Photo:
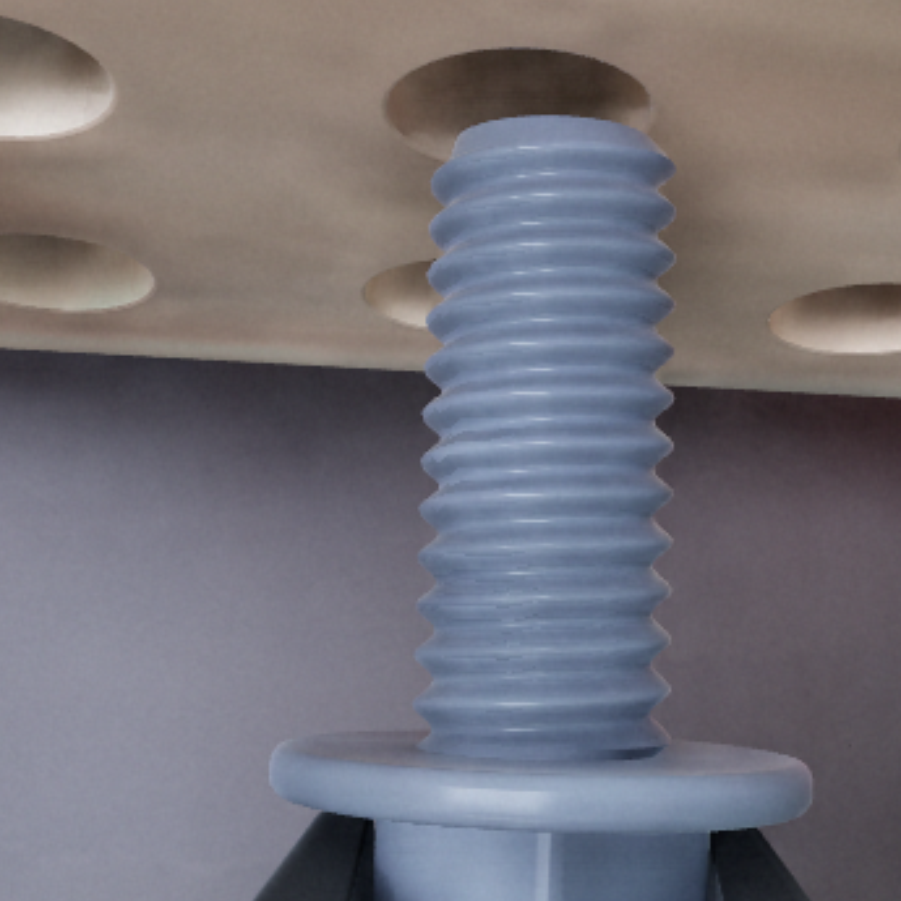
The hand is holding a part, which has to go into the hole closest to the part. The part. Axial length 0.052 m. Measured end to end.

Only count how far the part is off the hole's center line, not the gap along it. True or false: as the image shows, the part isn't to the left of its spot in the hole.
True

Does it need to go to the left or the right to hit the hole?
left

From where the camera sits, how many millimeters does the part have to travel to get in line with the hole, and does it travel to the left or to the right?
2.8 mm, to the left

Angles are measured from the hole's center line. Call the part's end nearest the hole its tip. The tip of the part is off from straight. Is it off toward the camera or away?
toward
